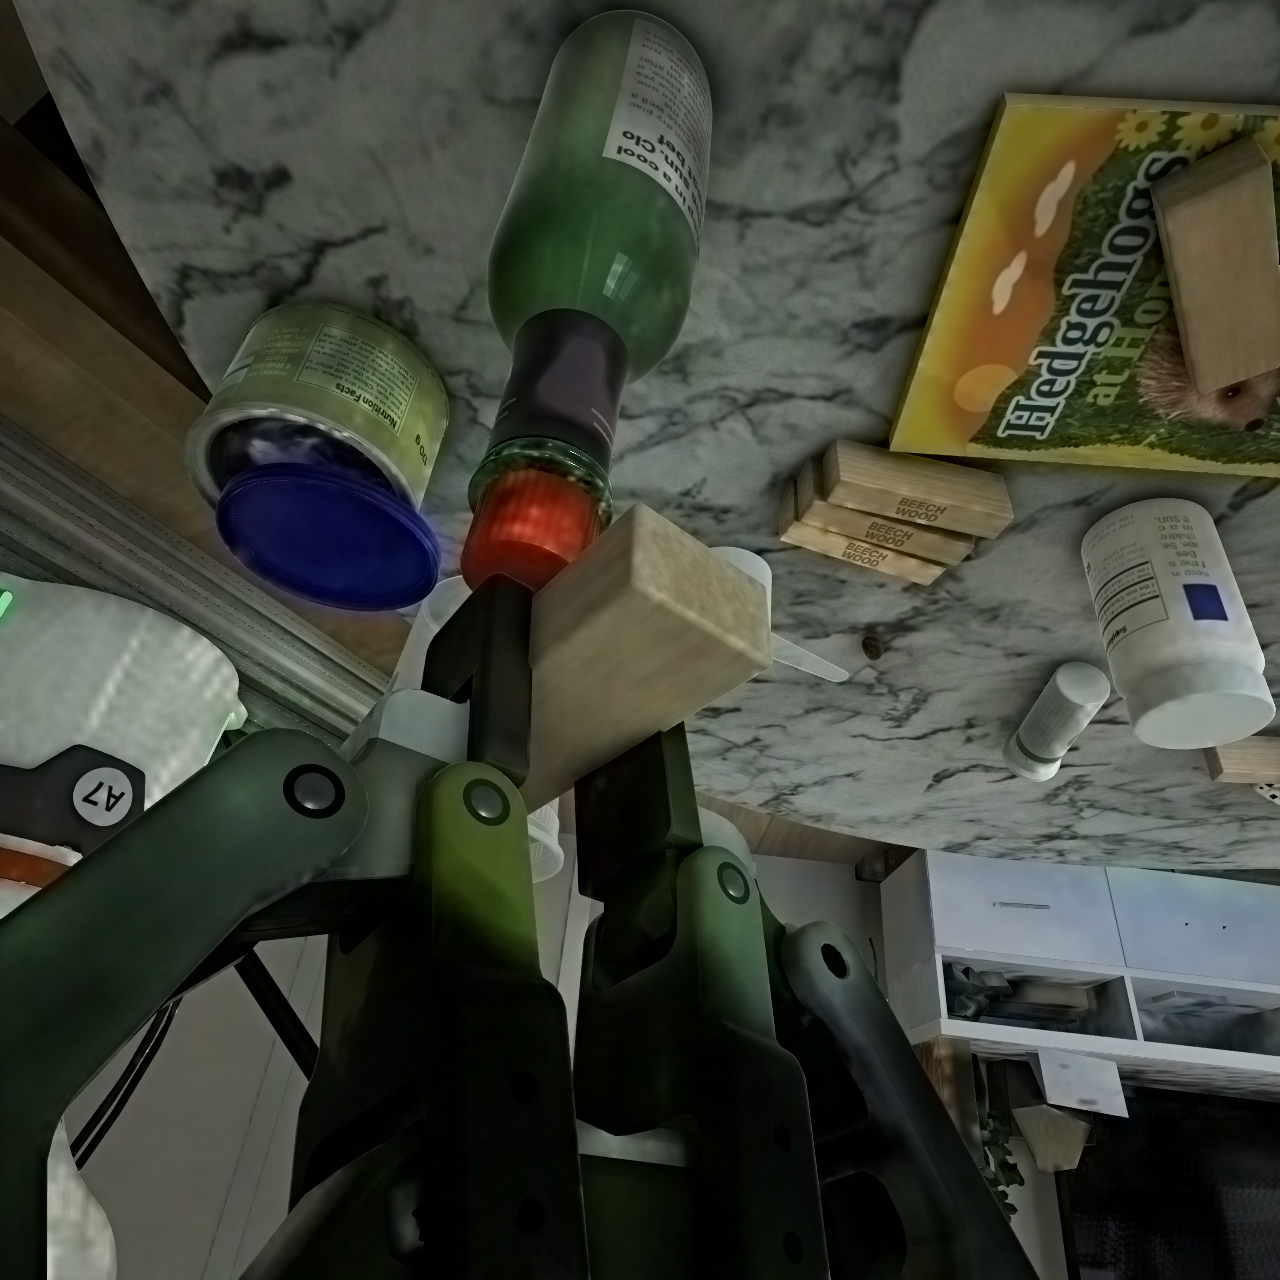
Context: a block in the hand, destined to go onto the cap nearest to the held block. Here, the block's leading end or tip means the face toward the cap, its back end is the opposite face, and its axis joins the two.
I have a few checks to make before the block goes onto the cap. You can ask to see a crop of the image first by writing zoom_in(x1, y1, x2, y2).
zoom_in(320, 380, 860, 920)
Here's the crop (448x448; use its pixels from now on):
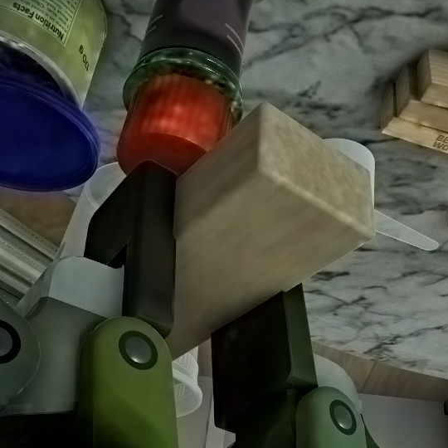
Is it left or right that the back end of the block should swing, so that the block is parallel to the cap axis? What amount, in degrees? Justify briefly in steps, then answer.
Leading end at (193, 235)
10 mm back along its center line: (188, 276)
If it were straight, that would be at (185, 279)
The difference has a component of 2.0 px right
At about 5.22 px/mm, that's 2.0 / 5.22 = 0.4 mm
Its back end leans asin(0.4 / 10) = 2° that way, so its leading end points left
So: Left, 2 degrees
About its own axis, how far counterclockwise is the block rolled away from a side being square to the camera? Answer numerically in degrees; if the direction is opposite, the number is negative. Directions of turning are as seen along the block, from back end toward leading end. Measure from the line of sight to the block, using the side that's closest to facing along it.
-31
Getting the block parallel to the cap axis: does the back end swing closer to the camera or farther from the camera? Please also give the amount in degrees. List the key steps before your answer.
If it were straight, the block would be seen about 59° from end-on
It's seen about 53° from end-on
Its back end leans 59 - 53 = 6° closer to the camera, so its leading end points farther from the camera
So: Farther, 6 degrees
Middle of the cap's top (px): (168, 167)
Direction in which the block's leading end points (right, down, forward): [0.03, -0.78, 0.63]
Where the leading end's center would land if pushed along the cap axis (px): (204, 172)
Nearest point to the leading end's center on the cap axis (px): (155, 230)
